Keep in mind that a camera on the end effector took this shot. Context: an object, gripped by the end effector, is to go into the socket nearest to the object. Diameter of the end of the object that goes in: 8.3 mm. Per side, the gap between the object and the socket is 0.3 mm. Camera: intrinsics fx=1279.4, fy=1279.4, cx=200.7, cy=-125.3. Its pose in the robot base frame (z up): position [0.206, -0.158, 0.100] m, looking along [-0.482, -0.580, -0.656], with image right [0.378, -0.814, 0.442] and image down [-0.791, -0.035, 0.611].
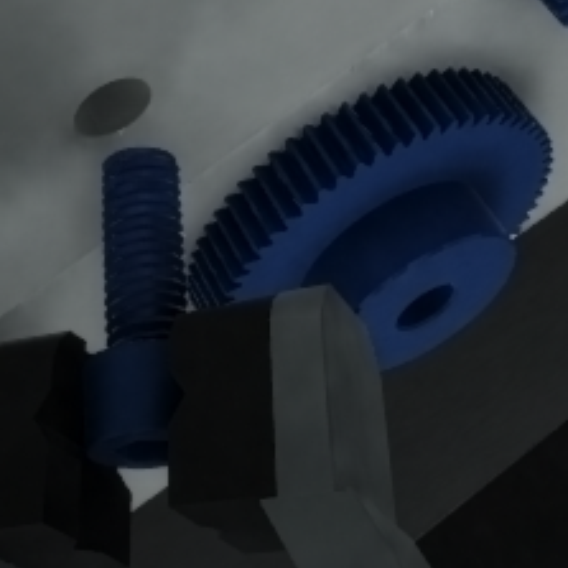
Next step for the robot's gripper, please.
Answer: Tilt the object's tail end 23° right and 3° to the near side, pivoting on its leading end. Move the object 1.6 mm to the near side. Then slide it straight in.

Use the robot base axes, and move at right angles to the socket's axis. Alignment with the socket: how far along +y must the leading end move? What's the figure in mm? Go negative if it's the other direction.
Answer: +0.8

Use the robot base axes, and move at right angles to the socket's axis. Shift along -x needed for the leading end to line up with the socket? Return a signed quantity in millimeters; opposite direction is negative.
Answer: -1.5

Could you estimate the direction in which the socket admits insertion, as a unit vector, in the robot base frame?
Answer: [0.00, 0.00, -1.00]

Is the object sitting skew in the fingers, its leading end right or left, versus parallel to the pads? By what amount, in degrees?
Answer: 3° left

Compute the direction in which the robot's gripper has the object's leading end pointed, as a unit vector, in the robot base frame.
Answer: [0.28, -0.27, -0.92]

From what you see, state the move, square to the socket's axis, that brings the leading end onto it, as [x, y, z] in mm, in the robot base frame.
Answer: [1.5, 0.8, 0.0]

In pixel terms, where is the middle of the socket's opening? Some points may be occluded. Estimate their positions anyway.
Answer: (113, 108)

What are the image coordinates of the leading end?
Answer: (140, 164)

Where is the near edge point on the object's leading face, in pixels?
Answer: (130, 147)

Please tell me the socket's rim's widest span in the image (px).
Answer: 82

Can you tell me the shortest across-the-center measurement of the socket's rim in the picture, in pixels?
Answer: 46

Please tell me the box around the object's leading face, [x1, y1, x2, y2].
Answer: [101, 146, 178, 181]

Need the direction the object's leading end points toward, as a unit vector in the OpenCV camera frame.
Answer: [-0.08, -0.78, 0.63]
